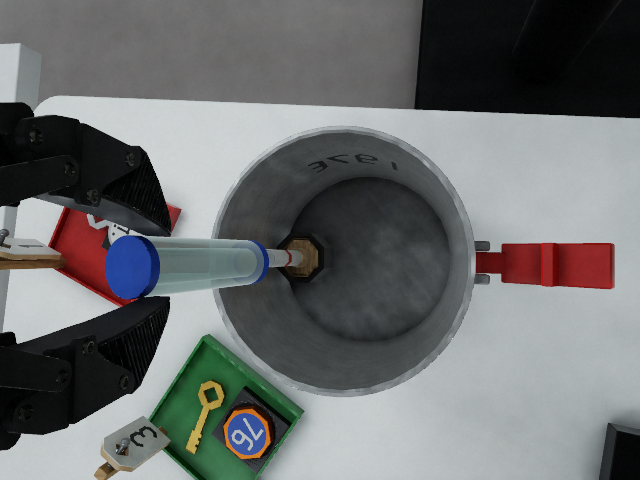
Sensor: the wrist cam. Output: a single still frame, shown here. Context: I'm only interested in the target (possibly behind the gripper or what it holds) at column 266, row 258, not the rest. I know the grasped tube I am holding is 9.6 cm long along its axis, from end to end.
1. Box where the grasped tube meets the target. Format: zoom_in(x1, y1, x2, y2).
zoom_in(190, 220, 290, 320)
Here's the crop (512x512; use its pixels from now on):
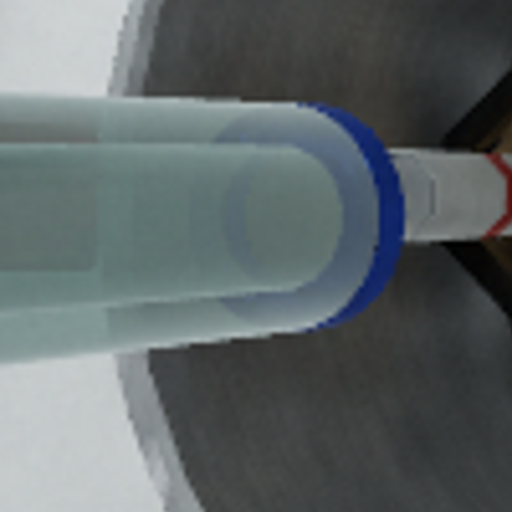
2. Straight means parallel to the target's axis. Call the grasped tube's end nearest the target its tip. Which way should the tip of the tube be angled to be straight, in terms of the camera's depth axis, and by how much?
Away from the camera, 11°
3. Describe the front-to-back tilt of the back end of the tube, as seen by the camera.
Leaning away from the camera
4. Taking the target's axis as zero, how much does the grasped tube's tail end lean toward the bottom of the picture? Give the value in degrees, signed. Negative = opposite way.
0
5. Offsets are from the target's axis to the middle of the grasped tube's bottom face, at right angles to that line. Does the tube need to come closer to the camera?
Yes.
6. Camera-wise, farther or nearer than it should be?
Farther
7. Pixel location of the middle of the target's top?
(392, 196)
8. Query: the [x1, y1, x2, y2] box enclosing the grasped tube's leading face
[215, 103, 406, 329]
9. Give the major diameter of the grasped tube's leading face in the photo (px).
226 px
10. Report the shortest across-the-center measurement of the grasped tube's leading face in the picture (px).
189 px
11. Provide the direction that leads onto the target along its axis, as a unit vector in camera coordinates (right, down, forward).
[0.23, 0.04, 0.97]
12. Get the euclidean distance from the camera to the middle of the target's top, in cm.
29.1 cm
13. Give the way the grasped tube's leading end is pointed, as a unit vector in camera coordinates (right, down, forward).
[0.41, 0.02, 0.91]
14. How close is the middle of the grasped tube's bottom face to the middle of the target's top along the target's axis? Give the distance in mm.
14 mm
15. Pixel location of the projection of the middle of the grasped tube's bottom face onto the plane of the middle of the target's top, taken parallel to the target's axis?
(350, 214)
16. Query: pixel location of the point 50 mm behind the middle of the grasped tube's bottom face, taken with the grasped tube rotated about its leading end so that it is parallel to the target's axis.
(122, 222)
